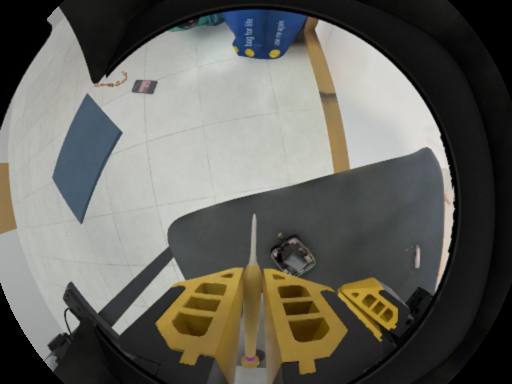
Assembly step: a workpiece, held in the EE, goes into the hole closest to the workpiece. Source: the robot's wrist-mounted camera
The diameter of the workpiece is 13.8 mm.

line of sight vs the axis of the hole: 34°
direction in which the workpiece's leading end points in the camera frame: [-0.03, 0.98, 0.19]
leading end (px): [250, 362]
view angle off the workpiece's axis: 27°
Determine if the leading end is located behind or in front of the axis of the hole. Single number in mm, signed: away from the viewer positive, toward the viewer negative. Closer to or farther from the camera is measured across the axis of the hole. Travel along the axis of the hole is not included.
-7.5
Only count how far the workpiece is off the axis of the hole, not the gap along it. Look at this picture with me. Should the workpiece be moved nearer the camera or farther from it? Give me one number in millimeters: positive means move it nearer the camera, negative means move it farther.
-7.5 mm
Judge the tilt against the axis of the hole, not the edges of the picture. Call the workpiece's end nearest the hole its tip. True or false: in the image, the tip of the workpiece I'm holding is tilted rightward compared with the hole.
False
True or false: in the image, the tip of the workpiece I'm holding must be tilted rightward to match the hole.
True
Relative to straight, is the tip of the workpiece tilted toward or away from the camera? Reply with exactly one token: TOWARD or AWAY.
AWAY
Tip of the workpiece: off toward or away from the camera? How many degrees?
Away, 6°
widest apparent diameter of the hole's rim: 18 px
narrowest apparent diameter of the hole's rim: 13 px
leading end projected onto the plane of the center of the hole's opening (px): [250, 364]
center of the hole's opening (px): [256, 355]
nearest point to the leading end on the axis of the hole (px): [255, 353]
